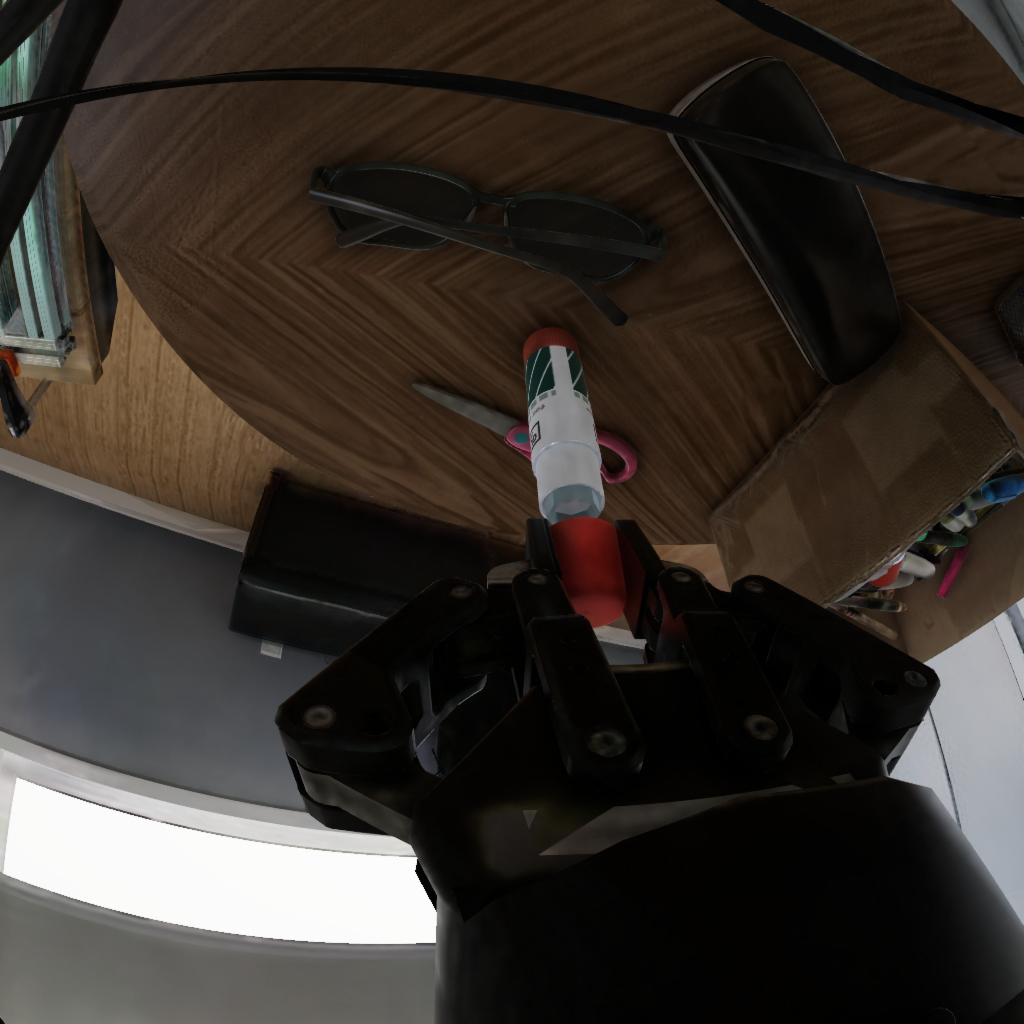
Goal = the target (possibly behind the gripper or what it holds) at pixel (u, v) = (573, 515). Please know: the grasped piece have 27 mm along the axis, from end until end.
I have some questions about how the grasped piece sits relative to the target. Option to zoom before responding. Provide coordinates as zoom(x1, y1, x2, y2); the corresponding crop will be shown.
zoom(480, 440, 670, 630)
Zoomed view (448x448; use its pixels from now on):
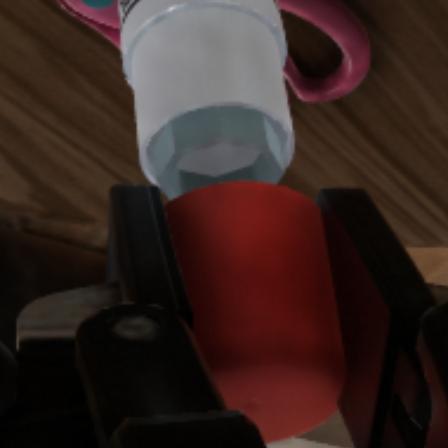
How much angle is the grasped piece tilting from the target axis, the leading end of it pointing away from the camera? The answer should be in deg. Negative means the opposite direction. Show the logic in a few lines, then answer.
If it were straight, the grasped piece would be seen about 55° from end-on
It's seen about 55° from end-on
Its tail end leans 55 - 55 = 0°
Answer: 0
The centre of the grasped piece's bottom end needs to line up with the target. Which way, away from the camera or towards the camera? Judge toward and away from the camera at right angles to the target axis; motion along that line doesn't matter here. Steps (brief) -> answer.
Leading end at (232, 238), target at (220, 177)
Gap along the axis ≈ 12.9 mm
Pushed straight on, it lands at (223, 166)
Its miss has a component of 10.9 px towards the camera
Scale that way ≈ 4.19 px/mm
Offset = 10.9 / 4.19 = 2.6 mm
Answer: Away
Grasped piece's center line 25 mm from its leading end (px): (251, 396)
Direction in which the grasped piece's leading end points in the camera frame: [-0.03, -0.78, 0.63]
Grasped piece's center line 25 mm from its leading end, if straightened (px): (251, 396)
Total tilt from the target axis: 0°
